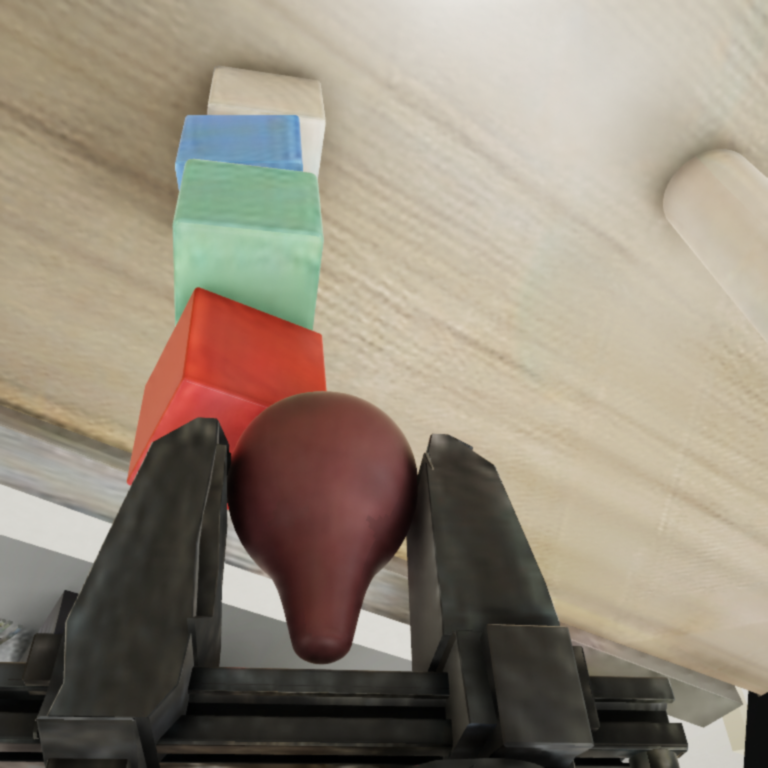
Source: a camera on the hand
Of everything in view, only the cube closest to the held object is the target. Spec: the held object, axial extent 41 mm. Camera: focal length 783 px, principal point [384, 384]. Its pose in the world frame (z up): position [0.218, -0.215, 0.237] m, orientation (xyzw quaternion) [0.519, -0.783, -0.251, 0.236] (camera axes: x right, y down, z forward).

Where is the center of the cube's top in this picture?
[227, 455]
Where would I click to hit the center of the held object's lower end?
[323, 448]
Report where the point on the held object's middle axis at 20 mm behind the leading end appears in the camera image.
[322, 537]
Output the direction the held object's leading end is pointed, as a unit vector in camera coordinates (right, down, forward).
[-0.05, -0.65, 0.76]
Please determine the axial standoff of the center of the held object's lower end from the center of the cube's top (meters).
0.0061
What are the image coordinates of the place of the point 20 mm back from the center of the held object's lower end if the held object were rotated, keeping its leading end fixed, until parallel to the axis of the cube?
[329, 536]
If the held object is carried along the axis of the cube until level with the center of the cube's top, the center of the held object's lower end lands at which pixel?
[321, 425]
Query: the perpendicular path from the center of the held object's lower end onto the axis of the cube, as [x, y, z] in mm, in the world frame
[0.8, 19.0, 0.0]
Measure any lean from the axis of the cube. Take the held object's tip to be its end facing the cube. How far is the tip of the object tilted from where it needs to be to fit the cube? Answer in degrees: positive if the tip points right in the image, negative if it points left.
+3°
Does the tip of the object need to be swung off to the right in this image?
No.
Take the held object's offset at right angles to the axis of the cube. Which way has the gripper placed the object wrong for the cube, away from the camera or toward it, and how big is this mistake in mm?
Toward the camera, 7.5 mm.
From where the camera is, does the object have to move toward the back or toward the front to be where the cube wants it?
back
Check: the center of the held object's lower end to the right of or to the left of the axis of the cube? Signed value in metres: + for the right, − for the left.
0.0175
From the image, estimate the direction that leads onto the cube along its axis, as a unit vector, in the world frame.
[0.00, 0.00, -1.00]
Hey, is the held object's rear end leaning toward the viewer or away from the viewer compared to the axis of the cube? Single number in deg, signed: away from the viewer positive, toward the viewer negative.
1
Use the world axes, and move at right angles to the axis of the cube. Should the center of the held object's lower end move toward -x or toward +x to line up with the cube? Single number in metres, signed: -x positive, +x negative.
-0.0008
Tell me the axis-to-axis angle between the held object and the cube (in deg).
3
